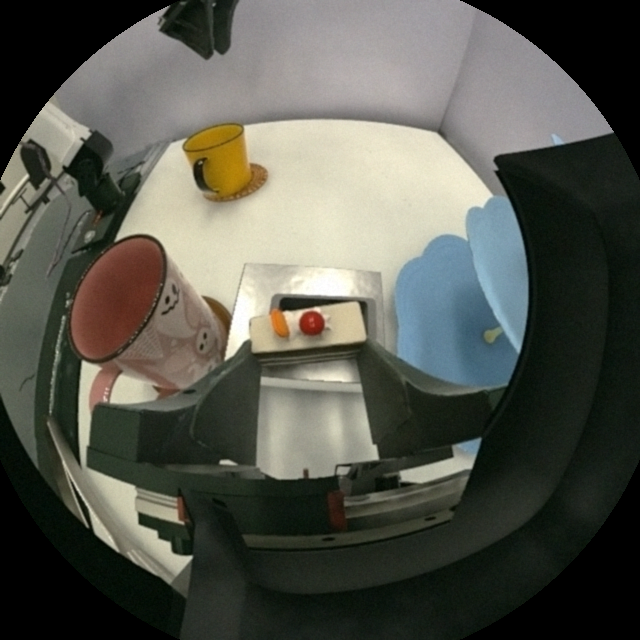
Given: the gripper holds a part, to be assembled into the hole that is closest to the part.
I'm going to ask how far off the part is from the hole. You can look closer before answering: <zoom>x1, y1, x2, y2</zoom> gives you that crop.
<zoom>220, 220, 450, 450</zoom>
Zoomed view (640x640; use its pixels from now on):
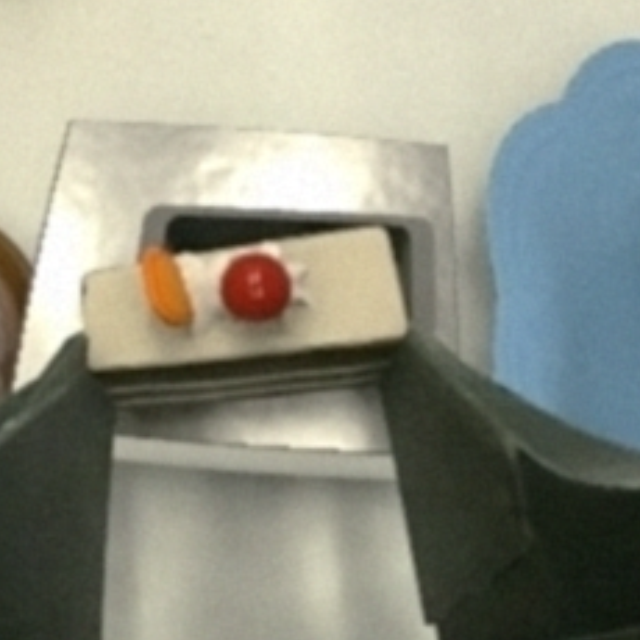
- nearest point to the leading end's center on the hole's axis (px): [288, 258]
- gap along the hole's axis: 6.1 mm
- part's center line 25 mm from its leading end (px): [241, 316]
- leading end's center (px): [241, 352]
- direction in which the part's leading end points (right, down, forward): [-0.05, 0.41, 0.91]
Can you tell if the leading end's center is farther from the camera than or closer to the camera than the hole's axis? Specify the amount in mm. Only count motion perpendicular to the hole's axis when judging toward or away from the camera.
26.3 mm closer
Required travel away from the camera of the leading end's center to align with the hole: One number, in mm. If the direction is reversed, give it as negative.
+26.3
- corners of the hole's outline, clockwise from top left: [168, 208], [411, 225], [413, 328], [153, 310]
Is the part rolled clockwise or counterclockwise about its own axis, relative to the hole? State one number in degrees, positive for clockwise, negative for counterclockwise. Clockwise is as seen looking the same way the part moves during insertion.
-12
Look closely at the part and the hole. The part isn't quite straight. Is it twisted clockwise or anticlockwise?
anticlockwise
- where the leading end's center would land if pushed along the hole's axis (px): [241, 359]
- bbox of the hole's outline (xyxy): [153, 208, 413, 328]
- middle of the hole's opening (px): [287, 267]
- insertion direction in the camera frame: [-0.03, 0.39, 0.92]
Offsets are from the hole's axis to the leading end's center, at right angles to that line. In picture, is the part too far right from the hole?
No
